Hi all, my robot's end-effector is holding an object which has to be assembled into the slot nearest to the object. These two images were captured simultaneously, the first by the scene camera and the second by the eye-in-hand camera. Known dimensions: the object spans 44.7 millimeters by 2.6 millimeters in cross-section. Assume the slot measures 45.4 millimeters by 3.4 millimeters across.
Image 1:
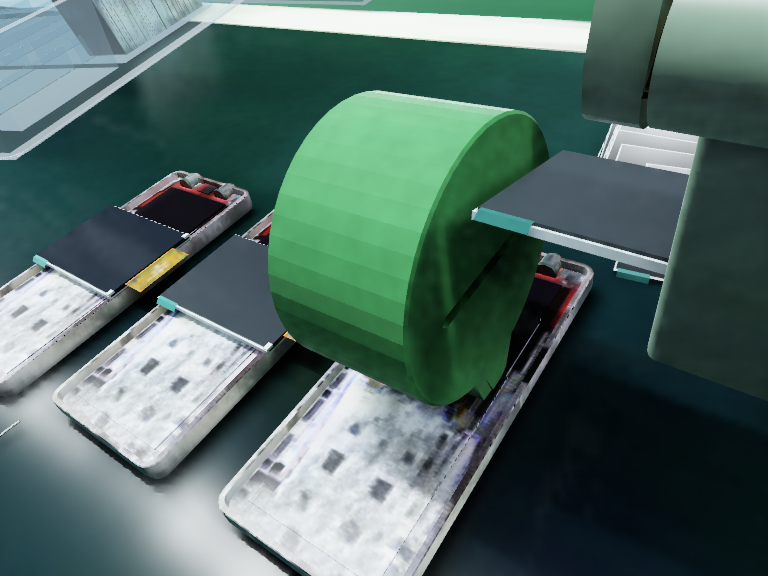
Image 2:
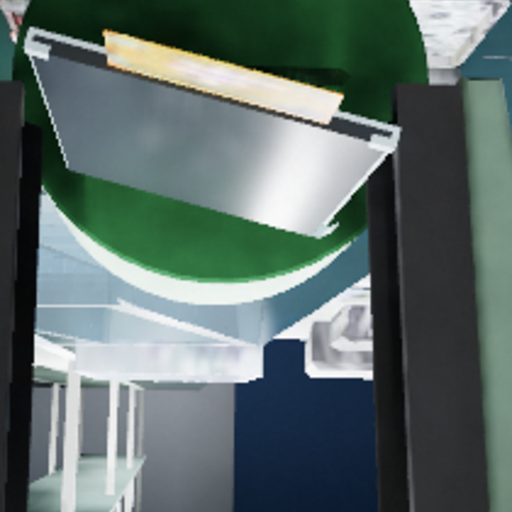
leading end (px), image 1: (518, 181)
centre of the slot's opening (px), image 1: (490, 266)
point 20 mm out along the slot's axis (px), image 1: (569, 289)
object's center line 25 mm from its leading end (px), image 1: (637, 208)
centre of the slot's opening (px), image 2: (221, 74)
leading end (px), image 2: (198, 199)
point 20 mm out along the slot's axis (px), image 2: (226, 36)
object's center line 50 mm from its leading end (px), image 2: (210, 115)
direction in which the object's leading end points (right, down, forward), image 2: [-0.04, 0.24, 0.97]
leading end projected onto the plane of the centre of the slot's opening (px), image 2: (197, 205)
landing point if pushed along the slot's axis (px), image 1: (493, 176)
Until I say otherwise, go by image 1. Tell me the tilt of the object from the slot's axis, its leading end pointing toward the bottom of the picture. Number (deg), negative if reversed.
-0.9
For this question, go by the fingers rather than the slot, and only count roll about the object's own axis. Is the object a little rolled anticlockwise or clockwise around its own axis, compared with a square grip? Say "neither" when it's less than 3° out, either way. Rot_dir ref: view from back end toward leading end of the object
clockwise
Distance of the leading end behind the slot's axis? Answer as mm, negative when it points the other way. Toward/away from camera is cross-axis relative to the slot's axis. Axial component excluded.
-12.5
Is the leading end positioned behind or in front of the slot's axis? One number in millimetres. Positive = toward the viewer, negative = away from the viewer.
+12.5
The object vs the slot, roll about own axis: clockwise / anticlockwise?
clockwise
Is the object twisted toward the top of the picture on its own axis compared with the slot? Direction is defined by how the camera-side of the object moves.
yes
